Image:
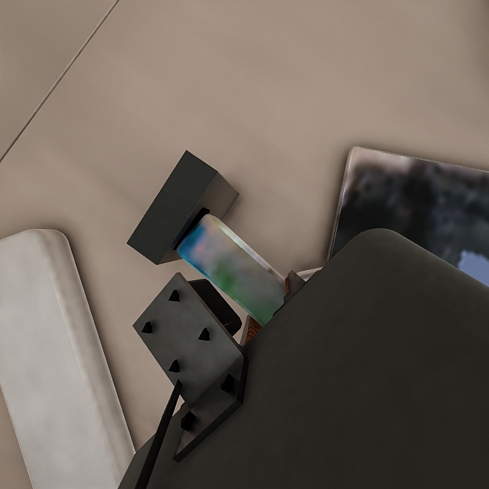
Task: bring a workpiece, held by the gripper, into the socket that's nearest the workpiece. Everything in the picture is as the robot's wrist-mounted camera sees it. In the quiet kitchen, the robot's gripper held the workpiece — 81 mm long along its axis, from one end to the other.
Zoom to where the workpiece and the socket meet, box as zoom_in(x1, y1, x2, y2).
zoom_in(140, 140, 350, 350)
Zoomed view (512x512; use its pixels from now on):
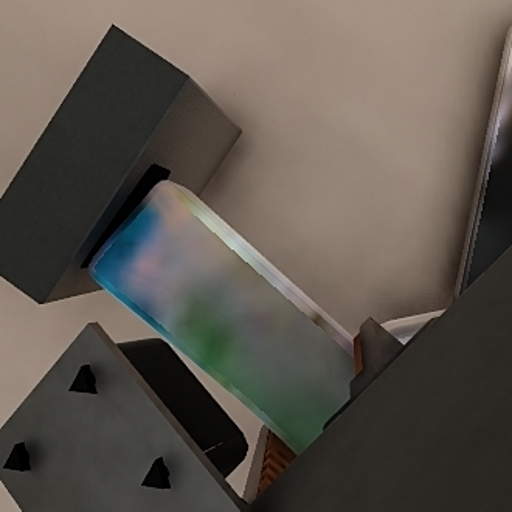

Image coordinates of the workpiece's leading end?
(133, 221)

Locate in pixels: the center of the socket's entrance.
(128, 216)

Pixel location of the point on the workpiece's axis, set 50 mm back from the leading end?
(281, 351)

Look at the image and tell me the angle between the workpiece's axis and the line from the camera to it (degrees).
76.8 degrees

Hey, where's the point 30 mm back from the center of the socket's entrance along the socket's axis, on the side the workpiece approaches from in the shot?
(222, 283)

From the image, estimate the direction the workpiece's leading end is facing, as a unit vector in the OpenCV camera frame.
[-0.76, -0.65, 0.08]

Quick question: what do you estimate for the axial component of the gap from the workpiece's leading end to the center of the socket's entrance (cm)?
0.23 cm

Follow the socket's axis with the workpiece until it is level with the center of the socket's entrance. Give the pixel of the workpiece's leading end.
(125, 216)

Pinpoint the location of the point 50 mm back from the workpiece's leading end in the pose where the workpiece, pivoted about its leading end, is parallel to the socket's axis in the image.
(294, 335)

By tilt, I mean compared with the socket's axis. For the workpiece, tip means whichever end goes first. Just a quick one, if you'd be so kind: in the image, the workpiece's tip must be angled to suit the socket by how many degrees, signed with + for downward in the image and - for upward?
+5.8°

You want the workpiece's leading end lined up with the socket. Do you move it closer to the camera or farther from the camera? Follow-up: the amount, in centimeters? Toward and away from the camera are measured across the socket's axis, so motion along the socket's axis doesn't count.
farther, 0.19 cm
